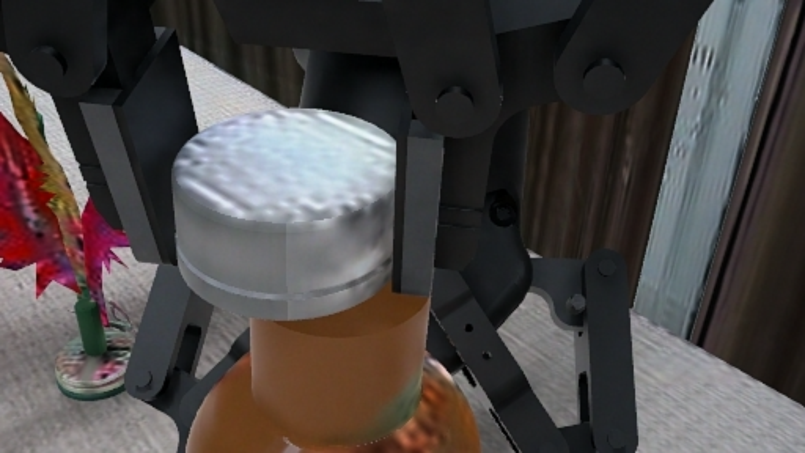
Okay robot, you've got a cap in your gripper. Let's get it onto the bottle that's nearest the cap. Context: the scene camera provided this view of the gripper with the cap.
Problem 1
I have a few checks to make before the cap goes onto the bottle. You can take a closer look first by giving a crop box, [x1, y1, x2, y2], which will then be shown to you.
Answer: [80, 13, 520, 453]
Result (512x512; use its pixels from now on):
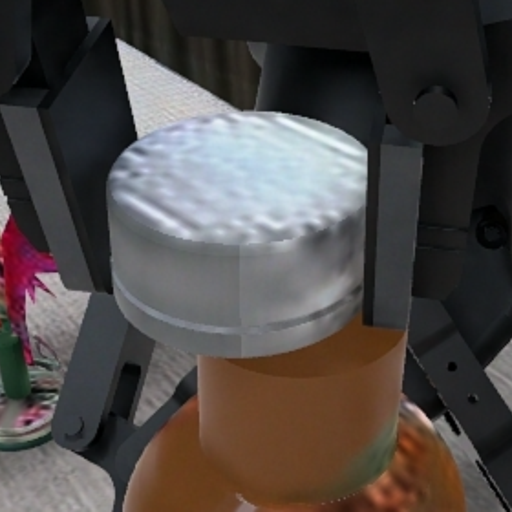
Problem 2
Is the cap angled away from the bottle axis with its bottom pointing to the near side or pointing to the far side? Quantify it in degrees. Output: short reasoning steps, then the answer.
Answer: If it were straight, the cap would be seen about 58° from end-on
It's seen about 54° from end-on
Its top leans 58 - 54 = 4° to the near side, so its bottom points to the far side
Answer: far side, 4°
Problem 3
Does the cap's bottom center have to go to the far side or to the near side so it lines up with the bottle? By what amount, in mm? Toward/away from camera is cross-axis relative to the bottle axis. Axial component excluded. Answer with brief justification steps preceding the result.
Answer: Bottom at x=247, y=272, bottle at x=303, y=310
Gap along the axis ≈ 5.8 mm
Pushed straight on, it lands at x=248, y=302
Its miss has a component of 9.2 px to the far side
Scale that way ≈ 3.53 px/mm
Offset = 9.2 / 3.53 = 2.6 mm
Answer: near side, 2.6 mm
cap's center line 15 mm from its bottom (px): x=242, y=191
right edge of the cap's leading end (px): x=375, y=268
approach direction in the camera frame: [-0.04, 0.86, 0.51]
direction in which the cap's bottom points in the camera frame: [-0.04, 0.82, 0.57]
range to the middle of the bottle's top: 14.0 cm
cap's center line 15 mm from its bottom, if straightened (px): x=243, y=187
